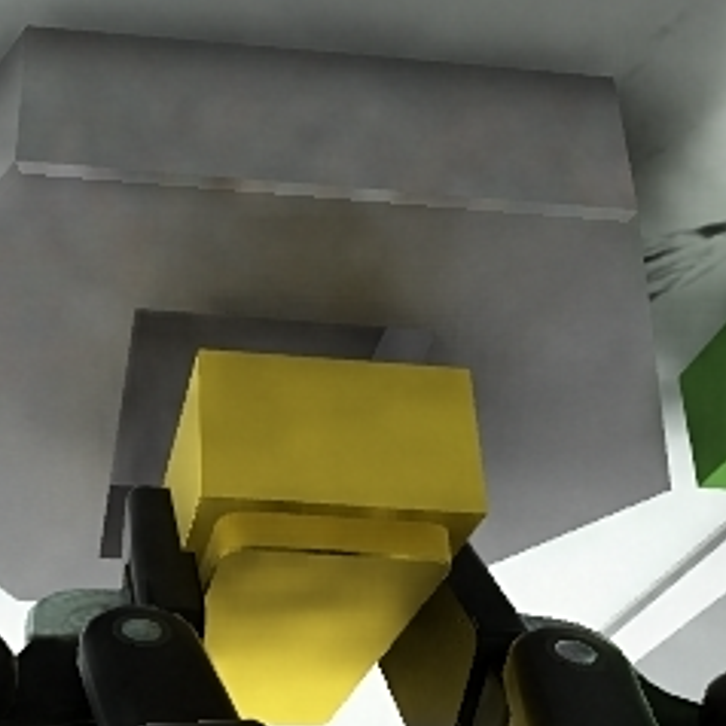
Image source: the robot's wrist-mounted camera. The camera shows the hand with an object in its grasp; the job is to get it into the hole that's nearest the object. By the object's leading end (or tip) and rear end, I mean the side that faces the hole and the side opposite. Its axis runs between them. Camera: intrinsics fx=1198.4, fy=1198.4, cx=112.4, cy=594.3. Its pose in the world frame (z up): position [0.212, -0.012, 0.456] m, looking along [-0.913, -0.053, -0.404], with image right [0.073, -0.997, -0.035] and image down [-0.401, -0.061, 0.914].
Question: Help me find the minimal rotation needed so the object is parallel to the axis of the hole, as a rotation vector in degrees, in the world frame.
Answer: [-1, -1, 0]

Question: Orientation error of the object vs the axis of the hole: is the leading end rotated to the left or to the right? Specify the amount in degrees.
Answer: left, 1°

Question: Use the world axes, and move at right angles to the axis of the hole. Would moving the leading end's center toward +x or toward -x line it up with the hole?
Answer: -x

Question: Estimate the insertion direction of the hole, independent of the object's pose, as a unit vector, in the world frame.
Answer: [0.00, 0.00, -1.00]

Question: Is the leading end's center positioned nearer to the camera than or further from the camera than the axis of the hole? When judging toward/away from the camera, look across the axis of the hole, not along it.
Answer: nearer

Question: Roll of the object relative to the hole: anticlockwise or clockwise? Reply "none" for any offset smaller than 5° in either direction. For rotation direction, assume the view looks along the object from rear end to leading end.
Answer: none

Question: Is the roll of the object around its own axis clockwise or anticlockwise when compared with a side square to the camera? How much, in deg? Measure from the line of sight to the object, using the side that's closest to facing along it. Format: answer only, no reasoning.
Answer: clockwise, 13°
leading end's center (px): (275, 495)
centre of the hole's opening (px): (238, 464)
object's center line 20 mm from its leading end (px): (281, 626)
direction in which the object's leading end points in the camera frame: [0.02, -0.91, 0.42]
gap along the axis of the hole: 7.0 mm
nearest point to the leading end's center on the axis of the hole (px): (239, 507)
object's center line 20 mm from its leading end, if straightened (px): (278, 627)
